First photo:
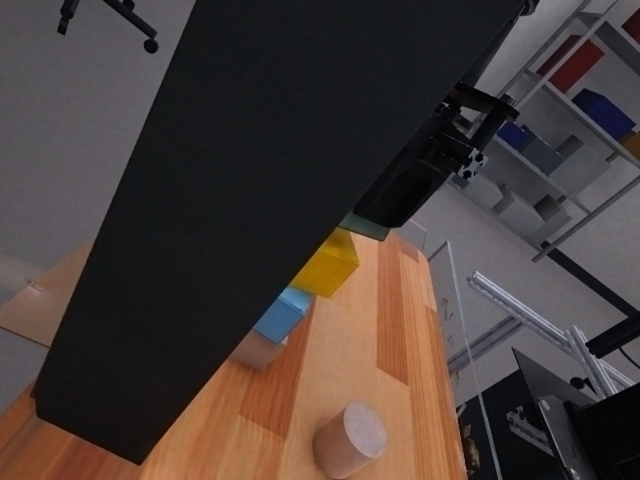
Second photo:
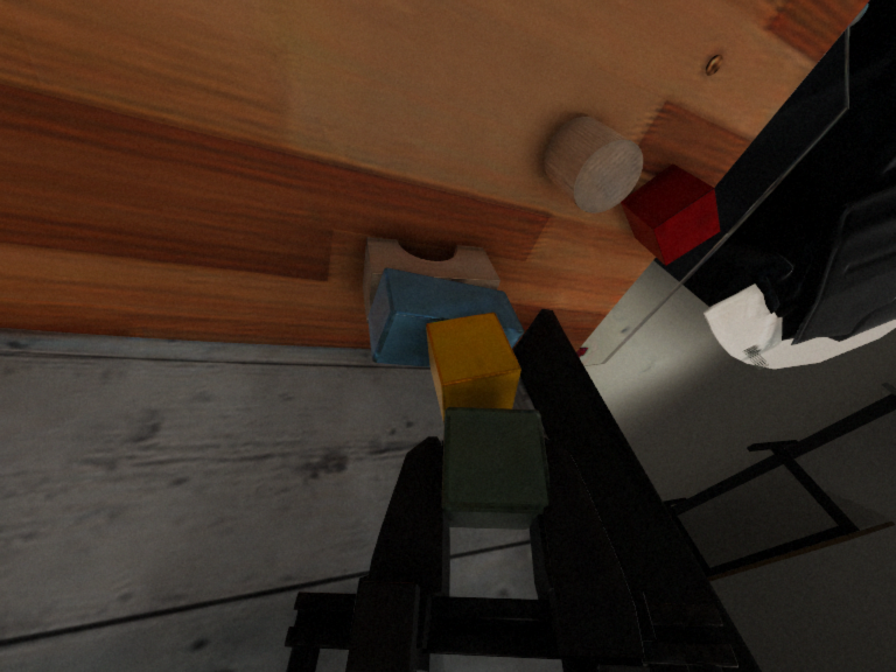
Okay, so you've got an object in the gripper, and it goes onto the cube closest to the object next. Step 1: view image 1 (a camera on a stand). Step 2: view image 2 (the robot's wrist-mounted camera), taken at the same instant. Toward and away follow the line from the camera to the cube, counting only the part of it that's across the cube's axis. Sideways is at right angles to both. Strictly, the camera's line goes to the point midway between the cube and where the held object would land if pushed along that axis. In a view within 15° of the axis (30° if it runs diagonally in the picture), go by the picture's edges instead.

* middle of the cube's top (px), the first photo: (334, 237)
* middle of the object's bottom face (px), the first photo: (349, 222)
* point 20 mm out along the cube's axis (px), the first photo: (357, 210)
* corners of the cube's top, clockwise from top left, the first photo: (308, 210), (349, 228), (361, 265), (316, 247)
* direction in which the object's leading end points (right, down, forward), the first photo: [-0.42, 0.84, 0.34]
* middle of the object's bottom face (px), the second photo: (487, 425)
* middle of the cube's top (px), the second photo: (480, 400)
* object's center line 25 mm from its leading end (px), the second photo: (490, 507)
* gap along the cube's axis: 11.1 mm
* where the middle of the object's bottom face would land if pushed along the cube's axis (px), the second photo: (477, 398)
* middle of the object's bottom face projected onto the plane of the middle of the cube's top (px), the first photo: (336, 236)
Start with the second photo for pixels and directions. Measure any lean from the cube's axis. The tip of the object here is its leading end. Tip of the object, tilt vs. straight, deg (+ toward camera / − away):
2°
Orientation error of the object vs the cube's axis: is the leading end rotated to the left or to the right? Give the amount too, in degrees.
right, 15 deg
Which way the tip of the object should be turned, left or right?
It should be turned to the left.
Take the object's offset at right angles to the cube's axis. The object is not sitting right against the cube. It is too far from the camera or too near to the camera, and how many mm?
Too near to the camera, by 1.7 mm.
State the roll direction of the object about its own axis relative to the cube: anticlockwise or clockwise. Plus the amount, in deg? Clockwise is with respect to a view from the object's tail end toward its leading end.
clockwise, 3 deg
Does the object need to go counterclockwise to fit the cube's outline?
Yes
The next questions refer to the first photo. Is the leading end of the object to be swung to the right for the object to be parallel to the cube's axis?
no
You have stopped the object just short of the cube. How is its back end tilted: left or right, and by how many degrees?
Left, 13°
